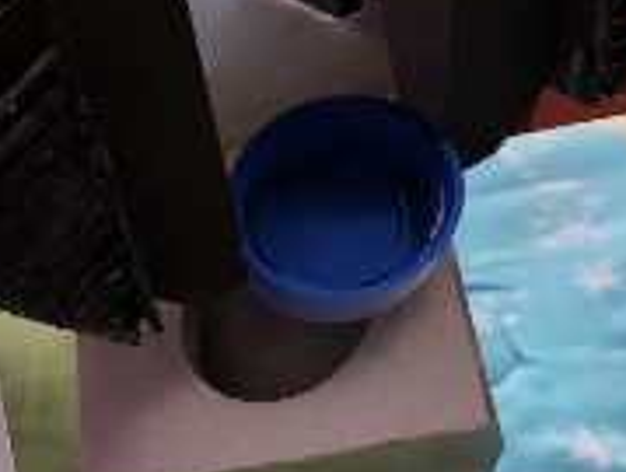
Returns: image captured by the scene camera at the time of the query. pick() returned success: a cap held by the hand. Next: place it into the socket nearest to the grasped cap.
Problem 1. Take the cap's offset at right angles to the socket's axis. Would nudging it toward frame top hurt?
Yes

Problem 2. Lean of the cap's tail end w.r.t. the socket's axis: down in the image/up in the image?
down

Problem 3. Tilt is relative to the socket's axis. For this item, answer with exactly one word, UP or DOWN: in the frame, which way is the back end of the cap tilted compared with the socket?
DOWN

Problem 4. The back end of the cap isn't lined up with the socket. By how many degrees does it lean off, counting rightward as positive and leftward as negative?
+20°

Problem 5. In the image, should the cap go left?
Yes

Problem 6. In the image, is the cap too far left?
No
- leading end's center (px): (329, 234)
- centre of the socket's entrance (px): (270, 310)
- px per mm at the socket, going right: 5.8
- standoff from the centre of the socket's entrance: 0.90 cm
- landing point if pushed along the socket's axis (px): (344, 258)
